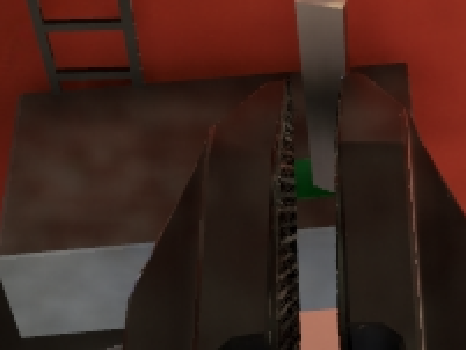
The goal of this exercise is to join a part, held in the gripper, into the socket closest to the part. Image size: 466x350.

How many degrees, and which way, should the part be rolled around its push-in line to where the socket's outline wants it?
16° counterclockwise.
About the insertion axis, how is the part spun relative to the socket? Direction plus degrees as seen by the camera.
CW 16°
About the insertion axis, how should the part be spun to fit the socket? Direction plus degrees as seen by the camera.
CCW 16°
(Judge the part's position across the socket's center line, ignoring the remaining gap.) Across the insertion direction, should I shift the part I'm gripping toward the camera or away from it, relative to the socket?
I should shift it away from the camera.
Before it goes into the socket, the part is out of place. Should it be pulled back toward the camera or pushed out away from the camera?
Pushed out
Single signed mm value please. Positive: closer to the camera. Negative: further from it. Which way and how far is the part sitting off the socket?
4.8
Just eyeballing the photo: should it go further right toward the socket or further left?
It should go further left.
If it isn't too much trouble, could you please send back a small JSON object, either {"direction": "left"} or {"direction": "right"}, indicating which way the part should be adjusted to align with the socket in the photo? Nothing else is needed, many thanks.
{"direction": "left"}
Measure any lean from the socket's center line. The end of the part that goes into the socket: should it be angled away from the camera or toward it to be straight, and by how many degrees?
Away from the camera, 9°
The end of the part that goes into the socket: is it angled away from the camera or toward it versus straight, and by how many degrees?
Toward the camera, 9°
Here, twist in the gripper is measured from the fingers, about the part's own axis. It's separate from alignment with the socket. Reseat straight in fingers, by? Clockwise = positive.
-15°
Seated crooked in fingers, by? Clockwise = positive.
+15°
